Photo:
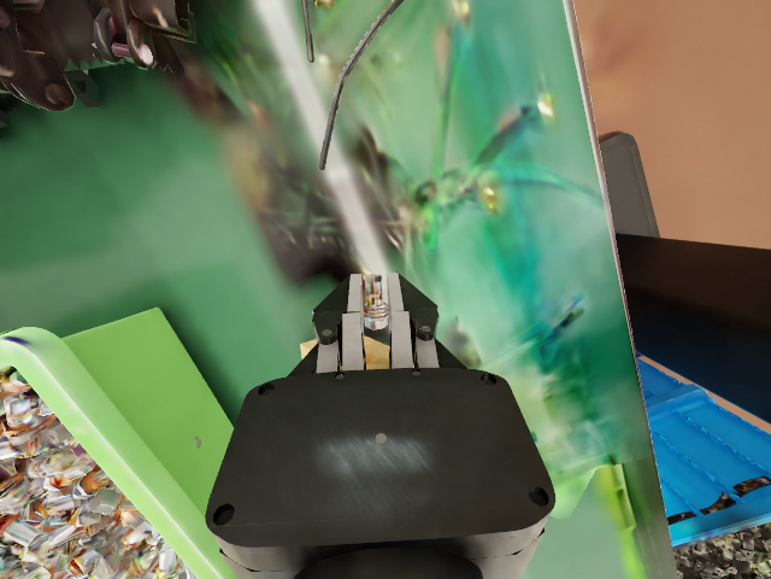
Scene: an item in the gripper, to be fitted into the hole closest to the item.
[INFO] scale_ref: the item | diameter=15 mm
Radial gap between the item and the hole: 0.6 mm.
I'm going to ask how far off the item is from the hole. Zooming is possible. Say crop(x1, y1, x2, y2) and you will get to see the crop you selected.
crop(320, 240, 480, 400)
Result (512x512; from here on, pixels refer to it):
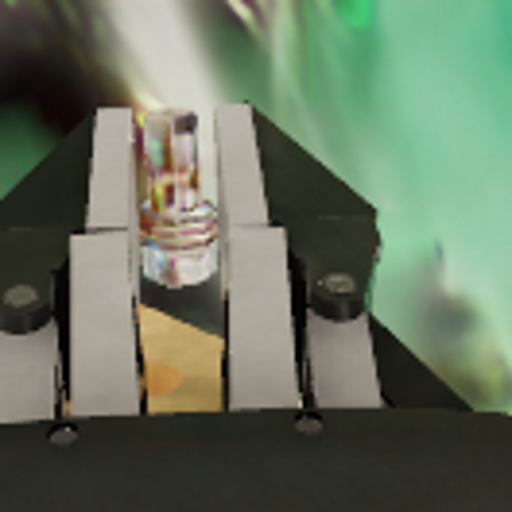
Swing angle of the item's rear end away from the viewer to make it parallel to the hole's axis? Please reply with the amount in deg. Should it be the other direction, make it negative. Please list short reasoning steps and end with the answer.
If it were straight, the item would be seen about 70° from end-on
It's seen about 70° from end-on
Its rear end leans 70 - 70 = 0°
So: 0
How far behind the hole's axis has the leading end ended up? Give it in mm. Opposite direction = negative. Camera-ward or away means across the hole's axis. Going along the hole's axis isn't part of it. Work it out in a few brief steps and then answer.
Leading end at (180, 275), hole at (141, 380)
Gap along the axis ≈ 24.7 mm
Pushed straight in, it lands at (188, 396)
Its miss has a component of 20.3 px toward the viewer
Scale that way ≈ 2.3 px/mm
Offset = 20.3 / 2.3 = 8.8 mm
So: -8.8
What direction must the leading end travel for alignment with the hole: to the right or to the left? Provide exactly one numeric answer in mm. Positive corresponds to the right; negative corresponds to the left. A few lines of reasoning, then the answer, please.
Leading end at (180, 275), hole at (141, 380)
Gap along the axis ≈ 24.7 mm
Pushed straight in, it lands at (188, 396)
Its miss has a component of 45.8 px to the right
Scale that way ≈ 5.15 px/mm
Offset = 45.8 / 5.15 = 8.9 mm
So: -8.9
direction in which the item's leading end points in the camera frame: [0.05, 0.97, 0.24]
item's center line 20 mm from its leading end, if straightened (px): (173, 171)
